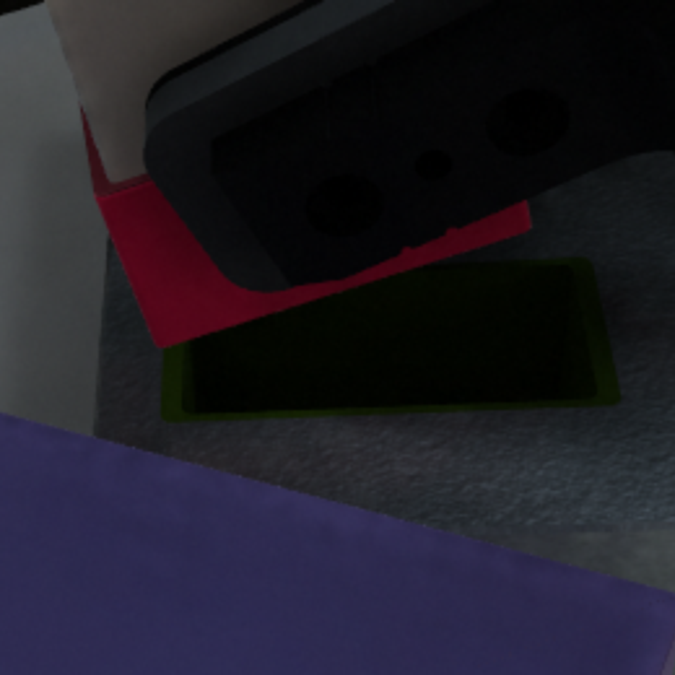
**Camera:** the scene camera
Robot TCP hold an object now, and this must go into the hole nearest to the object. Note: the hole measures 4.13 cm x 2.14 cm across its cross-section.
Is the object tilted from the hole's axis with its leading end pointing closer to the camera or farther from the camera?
Farther
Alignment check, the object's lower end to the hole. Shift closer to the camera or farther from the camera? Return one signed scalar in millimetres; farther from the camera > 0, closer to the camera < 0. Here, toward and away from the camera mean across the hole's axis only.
1.0
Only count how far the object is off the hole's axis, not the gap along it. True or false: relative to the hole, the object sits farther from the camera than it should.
False
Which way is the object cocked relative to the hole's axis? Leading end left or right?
Right
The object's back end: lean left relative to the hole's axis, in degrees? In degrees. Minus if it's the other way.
13
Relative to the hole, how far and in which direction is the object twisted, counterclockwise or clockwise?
It's twisted 8° counterclockwise.
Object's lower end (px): (325, 238)
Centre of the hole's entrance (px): (381, 337)
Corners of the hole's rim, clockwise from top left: (185, 282), (571, 264), (599, 398), (181, 414)
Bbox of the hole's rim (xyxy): [181, 264, 599, 414]
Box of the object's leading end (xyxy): [136, 128, 534, 351]
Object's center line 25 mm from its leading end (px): (261, 28)
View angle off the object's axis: 52°
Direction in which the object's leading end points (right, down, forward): [0.34, 0.65, 0.68]
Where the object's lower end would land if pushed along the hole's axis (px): (326, 345)
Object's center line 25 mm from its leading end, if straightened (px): (322, 14)
